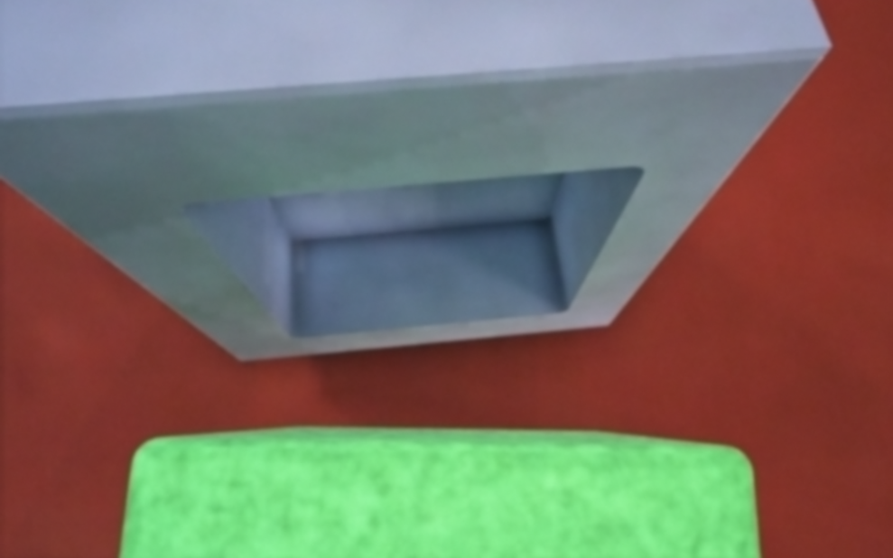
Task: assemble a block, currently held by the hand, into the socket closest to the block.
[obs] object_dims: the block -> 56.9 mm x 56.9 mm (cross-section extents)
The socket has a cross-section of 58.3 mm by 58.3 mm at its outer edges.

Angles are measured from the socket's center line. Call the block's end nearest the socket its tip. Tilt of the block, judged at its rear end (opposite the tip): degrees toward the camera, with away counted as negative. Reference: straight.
-9°
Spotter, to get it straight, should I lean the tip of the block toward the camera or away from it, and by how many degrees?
Away from the camera, 9°
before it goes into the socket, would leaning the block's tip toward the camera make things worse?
yes
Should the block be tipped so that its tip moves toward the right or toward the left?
Its tip should move toward the left.
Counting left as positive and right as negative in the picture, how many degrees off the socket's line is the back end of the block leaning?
7°
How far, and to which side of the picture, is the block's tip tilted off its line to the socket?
7° to the right
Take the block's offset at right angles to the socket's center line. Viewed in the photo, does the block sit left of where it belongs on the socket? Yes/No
No
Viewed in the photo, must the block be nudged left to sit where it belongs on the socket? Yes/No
Yes
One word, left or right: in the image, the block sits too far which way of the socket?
right
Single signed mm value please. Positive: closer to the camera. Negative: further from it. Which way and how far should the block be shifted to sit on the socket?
-10
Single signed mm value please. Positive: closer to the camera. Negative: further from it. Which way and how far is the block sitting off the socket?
10
